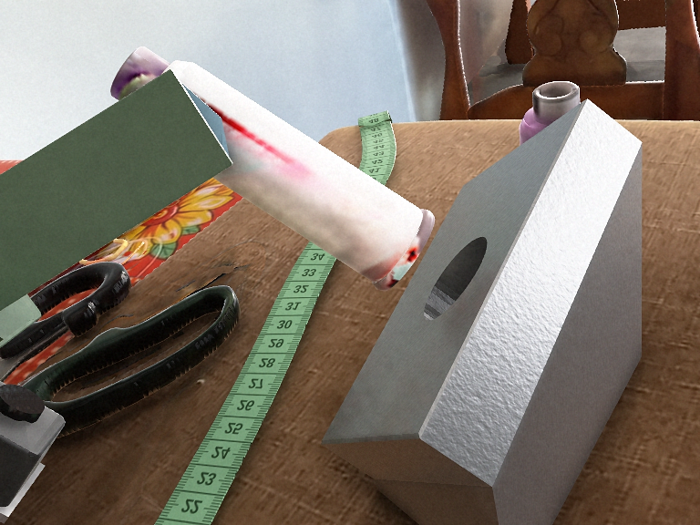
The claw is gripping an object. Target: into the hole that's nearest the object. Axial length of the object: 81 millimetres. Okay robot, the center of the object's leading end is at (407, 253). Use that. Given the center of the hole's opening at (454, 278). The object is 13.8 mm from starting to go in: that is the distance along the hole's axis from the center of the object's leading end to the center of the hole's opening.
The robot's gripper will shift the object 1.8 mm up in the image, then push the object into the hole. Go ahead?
Yes. It's already straight, so go ahead.
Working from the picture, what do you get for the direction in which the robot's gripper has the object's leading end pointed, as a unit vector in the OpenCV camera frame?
[0.82, 0.55, 0.17]
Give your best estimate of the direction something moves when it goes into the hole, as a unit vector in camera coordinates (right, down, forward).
[0.81, 0.57, 0.16]
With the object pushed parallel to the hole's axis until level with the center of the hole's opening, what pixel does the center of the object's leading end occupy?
(450, 283)
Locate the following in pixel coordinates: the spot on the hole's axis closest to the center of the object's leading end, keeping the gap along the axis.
(411, 247)
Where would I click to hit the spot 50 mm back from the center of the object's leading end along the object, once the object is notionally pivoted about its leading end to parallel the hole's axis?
(243, 135)
